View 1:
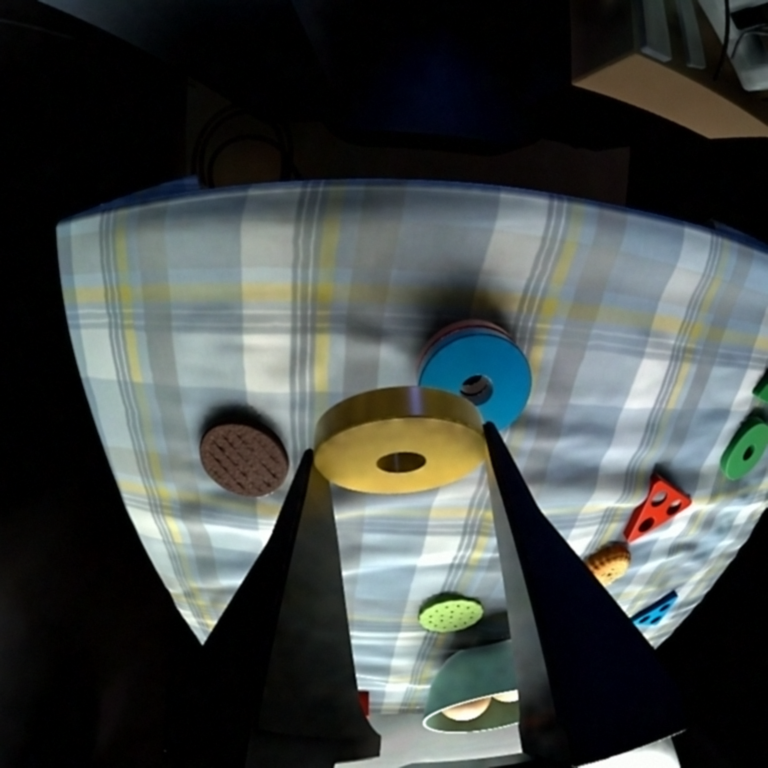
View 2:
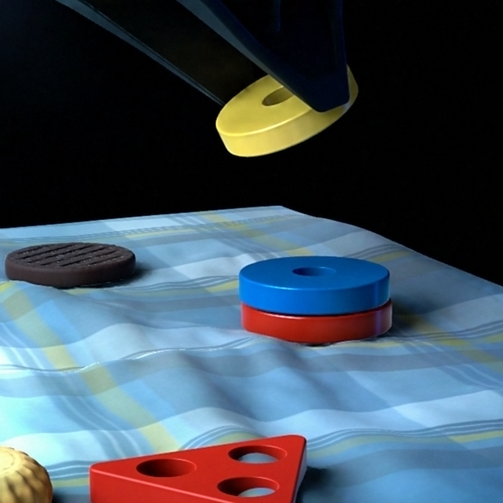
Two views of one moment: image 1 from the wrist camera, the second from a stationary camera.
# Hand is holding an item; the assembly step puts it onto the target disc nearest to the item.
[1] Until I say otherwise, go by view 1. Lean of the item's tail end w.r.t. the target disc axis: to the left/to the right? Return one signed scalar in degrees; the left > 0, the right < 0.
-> +7
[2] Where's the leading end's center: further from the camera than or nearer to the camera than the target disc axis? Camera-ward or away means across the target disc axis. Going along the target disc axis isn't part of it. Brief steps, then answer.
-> View 1: leading end at (399, 434), target disc at (476, 390)
View 2: leading end at (292, 117), target disc at (314, 271)
Let g be the gap along the axis, d the offset away from view 1's camera, and s the offset to the right in view 1
s ≈ -27.3 mm
In view 1 it looks 1.5 mm out along the axis: 0.5 g + 0.85 d + 0.16 s = 1.5
In view 2 it looks 47.7 mm out along the axis: 0.98 g - 0.15 d - 0.15 s = 47.7
Solving: g = 41.8 mm, d = -17.7 mm
So: Nearer
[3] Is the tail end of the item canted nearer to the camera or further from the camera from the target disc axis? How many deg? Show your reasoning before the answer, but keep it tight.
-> Leading end at (399, 434)
10 mm back along its center line: (401, 468)
If it were straight, that would be at (400, 456)
The difference has a component of 14.6 px further from the camera
At about 3.21 px/mm, that's 14.6 / 3.21 = 4.5 mm
Its tail end leans asin(4.5 / 10) = 27° that way, so its leading end points nearer to the camera
So: Further, 27°
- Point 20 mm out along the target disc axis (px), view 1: (489, 417)
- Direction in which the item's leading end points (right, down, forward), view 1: [-0.05, -0.80, 0.59]
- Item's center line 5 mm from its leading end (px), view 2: (285, 104)
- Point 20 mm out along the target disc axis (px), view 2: (314, 205)
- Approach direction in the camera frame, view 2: [0.01, 0.98, 0.21]
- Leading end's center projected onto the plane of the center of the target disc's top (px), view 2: (292, 249)
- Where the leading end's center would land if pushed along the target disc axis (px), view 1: (393, 371)
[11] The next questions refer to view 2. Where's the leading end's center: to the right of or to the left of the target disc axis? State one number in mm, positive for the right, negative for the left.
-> -6.6
